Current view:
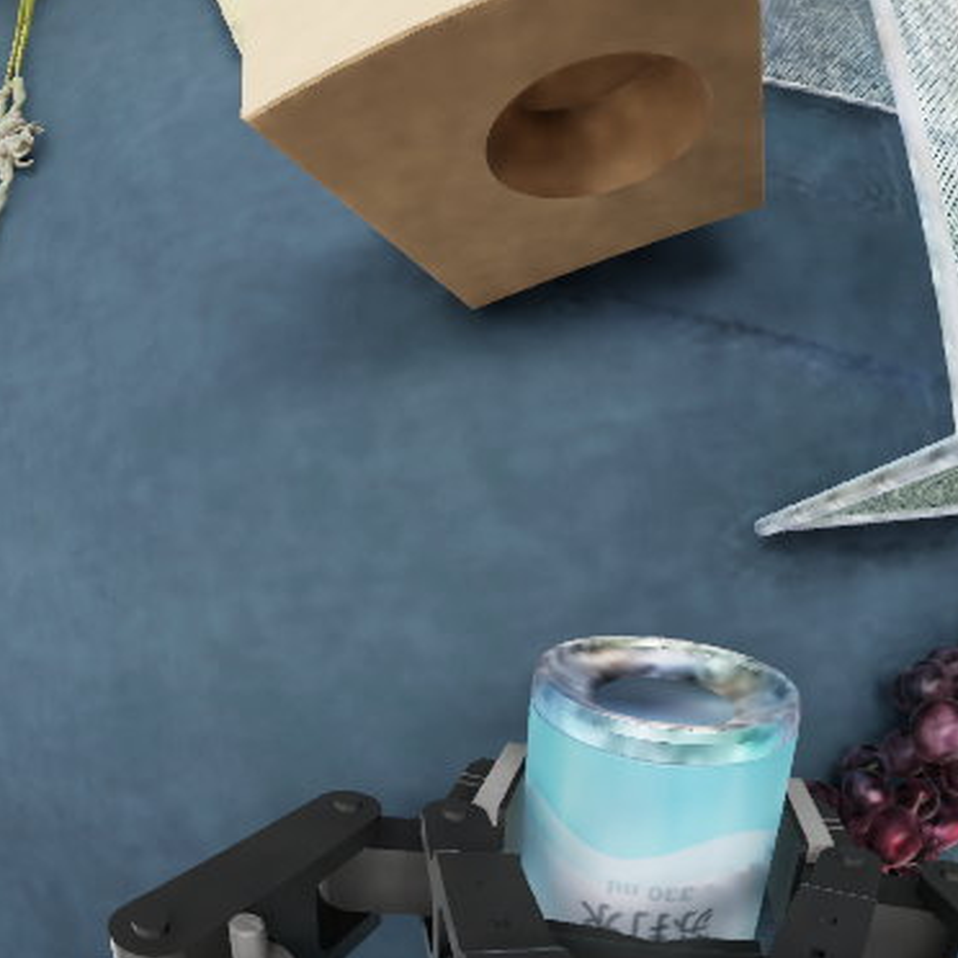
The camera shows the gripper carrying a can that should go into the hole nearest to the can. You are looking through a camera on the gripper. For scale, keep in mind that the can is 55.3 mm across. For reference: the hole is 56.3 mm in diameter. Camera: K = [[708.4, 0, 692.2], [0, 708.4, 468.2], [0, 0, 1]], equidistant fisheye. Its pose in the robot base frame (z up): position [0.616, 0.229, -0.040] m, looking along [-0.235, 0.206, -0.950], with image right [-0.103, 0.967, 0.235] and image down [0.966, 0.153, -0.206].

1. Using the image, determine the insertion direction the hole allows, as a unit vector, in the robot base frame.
[-0.91, -0.41, 0.00]

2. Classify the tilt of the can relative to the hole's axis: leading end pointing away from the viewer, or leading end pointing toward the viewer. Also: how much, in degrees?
toward, 12°

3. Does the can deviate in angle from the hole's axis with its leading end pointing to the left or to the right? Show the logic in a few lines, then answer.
Leading end at [669, 675]
50 mm back along its center line: [642, 872]
If it were straight, that would be at [742, 885]
The difference has a component of 94.9 px to the left
At about 4.48 px/mm, that's 94.9 / 4.48 = 21.2 mm
Its tail end leans asin(21.2 / 50) = 25° that way, so its leading end points to the right
Answer: right

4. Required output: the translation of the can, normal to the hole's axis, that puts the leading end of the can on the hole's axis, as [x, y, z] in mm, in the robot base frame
[-8.5, 18.6, 6.4]

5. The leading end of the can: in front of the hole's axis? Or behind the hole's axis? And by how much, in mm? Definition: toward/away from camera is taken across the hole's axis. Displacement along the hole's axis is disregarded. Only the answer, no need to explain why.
behind, 1.3 mm

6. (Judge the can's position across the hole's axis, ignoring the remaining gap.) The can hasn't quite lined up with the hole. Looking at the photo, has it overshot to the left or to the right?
It has overshot to the left.

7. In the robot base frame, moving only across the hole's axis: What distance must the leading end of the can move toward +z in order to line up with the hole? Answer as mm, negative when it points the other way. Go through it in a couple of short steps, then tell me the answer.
Move to the right ≈ 21.4 mm, along [-0.40, 0.88, 0.24]
Move away from the viewer ≈ -1.3 mm, along [-0.10, 0.22, -0.97]
z: 21.4 × 0.24 + -1.3 × -0.97 = 6.4 mm
Answer: +6.4

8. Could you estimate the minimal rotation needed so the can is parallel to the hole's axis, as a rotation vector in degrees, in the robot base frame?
[7, -15, 22]
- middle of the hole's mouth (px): [601, 133]
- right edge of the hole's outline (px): [712, 103]
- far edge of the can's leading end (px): [675, 638]
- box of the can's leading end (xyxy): [536, 634, 800, 731]
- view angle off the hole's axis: 54°
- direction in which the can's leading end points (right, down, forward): [0.13, -0.99, -0.05]

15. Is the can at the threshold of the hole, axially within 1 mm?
no
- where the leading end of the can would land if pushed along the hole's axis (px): [516, 162]
